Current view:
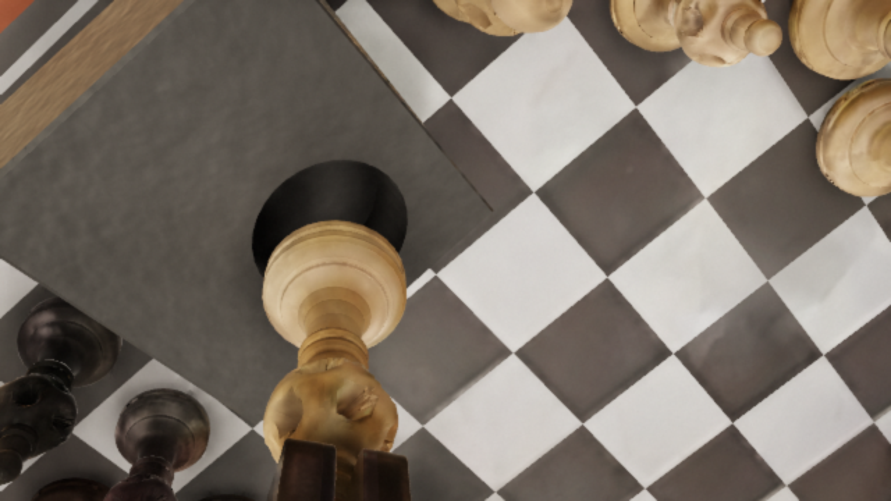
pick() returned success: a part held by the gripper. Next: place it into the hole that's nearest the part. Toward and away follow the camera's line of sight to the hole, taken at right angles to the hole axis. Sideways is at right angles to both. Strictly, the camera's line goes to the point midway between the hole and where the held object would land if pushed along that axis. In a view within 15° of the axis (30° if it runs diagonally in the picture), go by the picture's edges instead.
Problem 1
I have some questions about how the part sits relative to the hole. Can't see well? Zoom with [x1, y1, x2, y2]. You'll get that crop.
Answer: [140, 41, 600, 501]
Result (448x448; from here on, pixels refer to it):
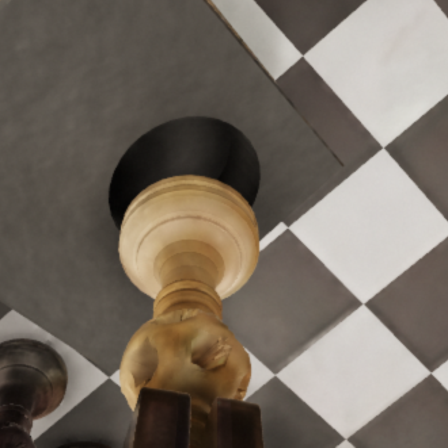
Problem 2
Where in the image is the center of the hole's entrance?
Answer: [187, 188]
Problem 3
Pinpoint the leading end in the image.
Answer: [190, 232]
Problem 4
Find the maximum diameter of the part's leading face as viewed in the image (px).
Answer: 136
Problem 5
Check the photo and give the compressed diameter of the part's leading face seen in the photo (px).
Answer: 114
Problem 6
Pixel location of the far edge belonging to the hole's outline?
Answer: [220, 241]
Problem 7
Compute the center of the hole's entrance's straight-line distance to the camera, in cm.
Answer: 18.3 cm
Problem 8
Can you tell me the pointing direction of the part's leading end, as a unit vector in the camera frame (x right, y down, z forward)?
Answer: [-0.09, -0.50, 0.86]
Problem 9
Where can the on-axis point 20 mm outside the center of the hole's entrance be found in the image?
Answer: [218, 236]
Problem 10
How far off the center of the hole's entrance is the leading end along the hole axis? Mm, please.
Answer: 9 mm
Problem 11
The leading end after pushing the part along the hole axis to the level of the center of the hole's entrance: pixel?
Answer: [177, 211]
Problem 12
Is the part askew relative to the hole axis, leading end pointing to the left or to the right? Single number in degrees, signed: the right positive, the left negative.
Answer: 17
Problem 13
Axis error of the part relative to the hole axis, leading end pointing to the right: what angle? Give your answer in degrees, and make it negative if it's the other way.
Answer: 17
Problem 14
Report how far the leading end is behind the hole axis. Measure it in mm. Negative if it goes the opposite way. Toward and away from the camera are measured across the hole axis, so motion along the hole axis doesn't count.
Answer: 4
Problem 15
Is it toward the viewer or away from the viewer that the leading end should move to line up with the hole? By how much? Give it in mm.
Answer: 4 mm toward
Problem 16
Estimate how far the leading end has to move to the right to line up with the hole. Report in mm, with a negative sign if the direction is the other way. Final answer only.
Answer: 4
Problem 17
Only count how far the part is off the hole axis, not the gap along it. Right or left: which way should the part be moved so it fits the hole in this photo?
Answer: right
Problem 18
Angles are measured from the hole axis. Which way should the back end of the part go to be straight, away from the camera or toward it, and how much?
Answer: Away from the camera, 9 degrees.
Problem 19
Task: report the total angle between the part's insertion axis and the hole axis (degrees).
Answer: 19
